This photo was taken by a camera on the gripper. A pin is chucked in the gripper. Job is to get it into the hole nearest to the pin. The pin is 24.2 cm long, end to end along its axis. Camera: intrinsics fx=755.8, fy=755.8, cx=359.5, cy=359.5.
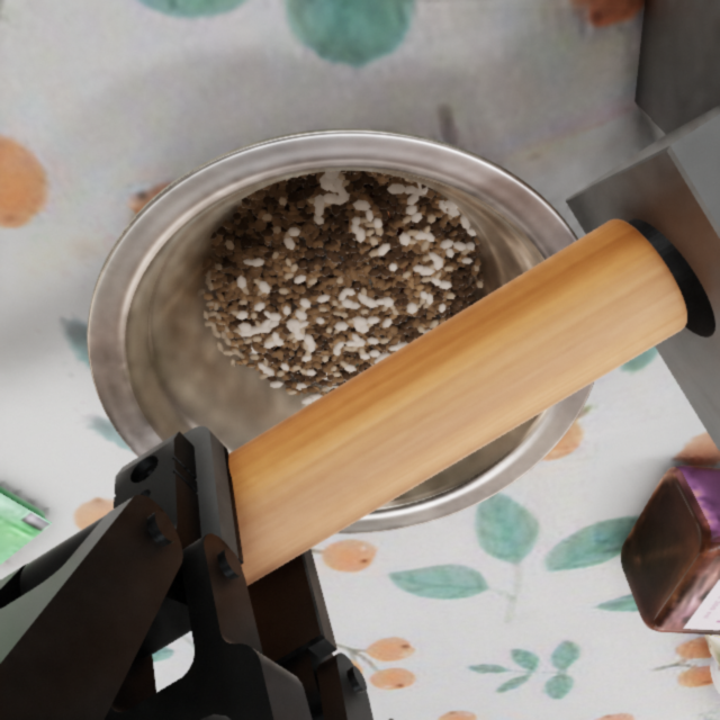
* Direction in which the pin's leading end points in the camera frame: [0.85, -0.52, -0.10]
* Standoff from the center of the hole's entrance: 1.9 mm
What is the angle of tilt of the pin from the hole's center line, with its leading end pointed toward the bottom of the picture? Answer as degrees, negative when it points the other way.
1
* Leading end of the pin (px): x=649, y=272
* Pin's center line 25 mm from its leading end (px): x=543, y=336
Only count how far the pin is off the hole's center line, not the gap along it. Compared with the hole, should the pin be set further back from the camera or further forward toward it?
Further forward
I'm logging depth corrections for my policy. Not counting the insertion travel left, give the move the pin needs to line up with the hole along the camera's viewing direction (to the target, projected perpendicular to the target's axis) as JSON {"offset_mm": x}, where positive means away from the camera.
{"offset_mm": -1.5}
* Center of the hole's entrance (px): x=668, y=278
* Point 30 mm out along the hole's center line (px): x=540, y=357
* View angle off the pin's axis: 74°
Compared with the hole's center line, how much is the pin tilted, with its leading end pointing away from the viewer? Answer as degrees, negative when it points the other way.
-1
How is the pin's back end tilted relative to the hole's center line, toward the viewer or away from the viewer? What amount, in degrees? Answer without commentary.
Away, 1°
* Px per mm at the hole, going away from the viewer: 1.6
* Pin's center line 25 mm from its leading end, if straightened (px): x=544, y=337
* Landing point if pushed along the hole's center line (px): x=657, y=267
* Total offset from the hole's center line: 3.4 mm
